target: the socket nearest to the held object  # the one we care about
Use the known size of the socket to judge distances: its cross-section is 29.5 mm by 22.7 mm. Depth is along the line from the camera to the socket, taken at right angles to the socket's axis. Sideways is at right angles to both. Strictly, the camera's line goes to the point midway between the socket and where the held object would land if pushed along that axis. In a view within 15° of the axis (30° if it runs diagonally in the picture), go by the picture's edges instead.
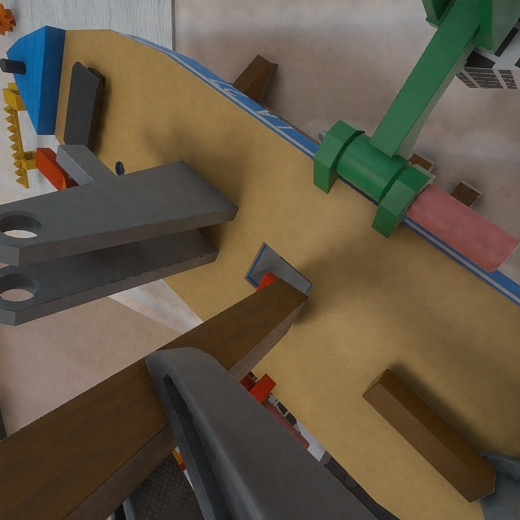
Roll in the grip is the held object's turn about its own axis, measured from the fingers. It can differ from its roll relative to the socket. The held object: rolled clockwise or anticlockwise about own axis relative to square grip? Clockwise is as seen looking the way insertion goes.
Anticlockwise

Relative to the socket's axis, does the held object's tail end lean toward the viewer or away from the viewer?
Toward

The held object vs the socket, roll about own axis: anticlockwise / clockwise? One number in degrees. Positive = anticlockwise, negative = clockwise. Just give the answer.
5

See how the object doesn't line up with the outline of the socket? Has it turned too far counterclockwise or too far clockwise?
counterclockwise
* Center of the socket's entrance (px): (276, 281)
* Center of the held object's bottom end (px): (279, 301)
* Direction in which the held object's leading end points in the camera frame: [0.39, -0.16, 0.91]
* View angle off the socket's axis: 39°
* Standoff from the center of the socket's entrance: 4 mm
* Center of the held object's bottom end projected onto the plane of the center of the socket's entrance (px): (283, 298)
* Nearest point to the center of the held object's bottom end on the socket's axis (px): (271, 283)
